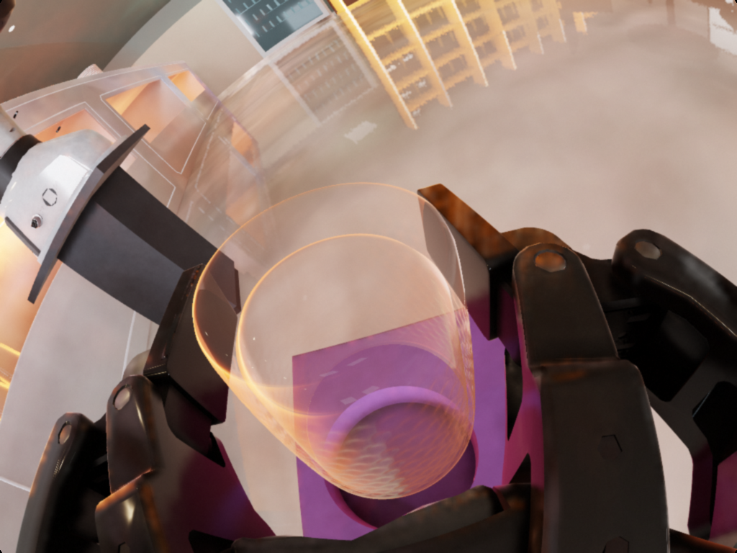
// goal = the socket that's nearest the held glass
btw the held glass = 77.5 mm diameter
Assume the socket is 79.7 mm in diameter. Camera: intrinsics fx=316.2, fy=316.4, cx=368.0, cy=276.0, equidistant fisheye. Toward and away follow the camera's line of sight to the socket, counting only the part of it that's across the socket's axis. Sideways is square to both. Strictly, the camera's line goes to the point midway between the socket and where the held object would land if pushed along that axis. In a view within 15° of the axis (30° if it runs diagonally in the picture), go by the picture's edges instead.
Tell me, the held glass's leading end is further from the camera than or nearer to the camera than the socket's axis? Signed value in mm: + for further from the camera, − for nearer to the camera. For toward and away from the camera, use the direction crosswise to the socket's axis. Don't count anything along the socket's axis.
11.8

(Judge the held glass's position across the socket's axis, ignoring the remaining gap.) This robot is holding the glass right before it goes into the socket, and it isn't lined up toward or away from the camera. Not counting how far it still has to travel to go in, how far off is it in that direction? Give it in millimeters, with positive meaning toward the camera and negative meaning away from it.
-11.8 mm

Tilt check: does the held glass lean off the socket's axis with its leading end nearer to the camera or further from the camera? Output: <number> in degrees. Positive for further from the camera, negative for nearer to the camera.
1

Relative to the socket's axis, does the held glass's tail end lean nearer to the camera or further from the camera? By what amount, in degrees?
nearer, 1 deg
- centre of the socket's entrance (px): (397, 455)
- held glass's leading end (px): (385, 413)
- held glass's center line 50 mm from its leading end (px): (357, 356)
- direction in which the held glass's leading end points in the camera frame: [0.21, 0.70, 0.68]
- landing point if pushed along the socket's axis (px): (395, 432)
